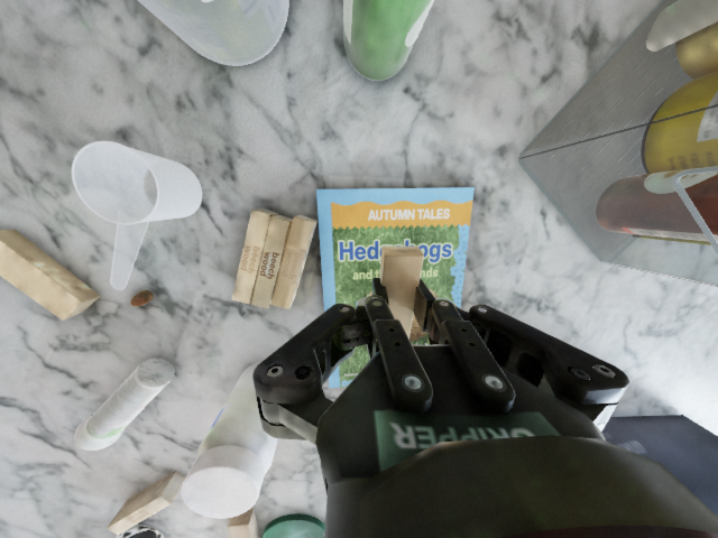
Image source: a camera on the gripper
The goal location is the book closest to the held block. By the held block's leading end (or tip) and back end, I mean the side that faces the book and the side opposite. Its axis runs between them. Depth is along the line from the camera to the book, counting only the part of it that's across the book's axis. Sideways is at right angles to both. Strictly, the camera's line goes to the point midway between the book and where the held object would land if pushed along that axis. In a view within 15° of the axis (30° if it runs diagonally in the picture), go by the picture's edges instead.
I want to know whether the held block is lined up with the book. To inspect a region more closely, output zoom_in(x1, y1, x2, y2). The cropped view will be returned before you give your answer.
zoom_in(230, 70, 650, 490)
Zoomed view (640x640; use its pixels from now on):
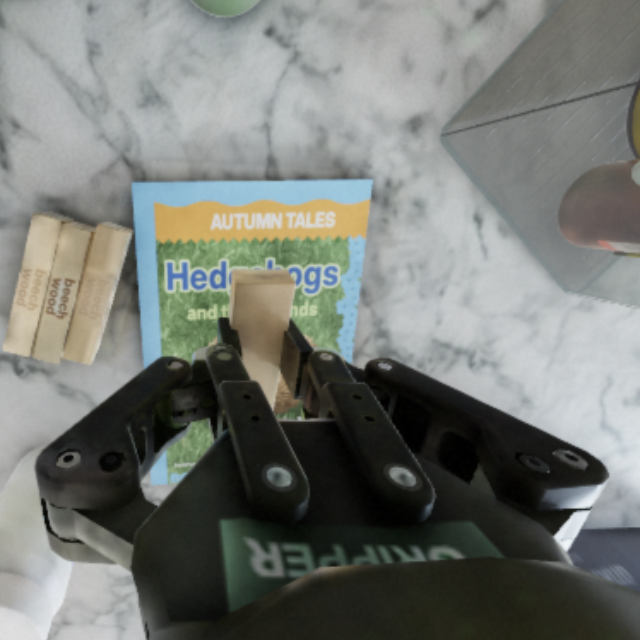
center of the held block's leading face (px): x=251, y=338
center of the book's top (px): x=250, y=349
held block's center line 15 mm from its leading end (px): x=256, y=356
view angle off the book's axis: 26 degrees
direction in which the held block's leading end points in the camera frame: [-0.01, -0.48, 0.88]
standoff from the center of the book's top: 34.6 mm
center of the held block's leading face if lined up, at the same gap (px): x=265, y=375
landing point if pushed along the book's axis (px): x=238, y=317
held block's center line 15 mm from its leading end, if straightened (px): x=258, y=350
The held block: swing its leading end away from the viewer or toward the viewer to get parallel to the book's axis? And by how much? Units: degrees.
away, 9 degrees
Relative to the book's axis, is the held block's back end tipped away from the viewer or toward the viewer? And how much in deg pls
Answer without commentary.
away, 9 degrees
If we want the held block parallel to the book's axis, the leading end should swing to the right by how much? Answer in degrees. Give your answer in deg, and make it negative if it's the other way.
-10
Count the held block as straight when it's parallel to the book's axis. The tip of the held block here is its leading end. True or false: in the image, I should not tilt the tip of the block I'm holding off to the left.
False
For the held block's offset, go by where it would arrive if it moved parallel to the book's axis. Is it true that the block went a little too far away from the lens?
No
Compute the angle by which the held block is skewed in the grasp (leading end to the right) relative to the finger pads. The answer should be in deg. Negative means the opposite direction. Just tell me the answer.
0
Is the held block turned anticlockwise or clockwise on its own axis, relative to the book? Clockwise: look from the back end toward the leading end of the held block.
clockwise
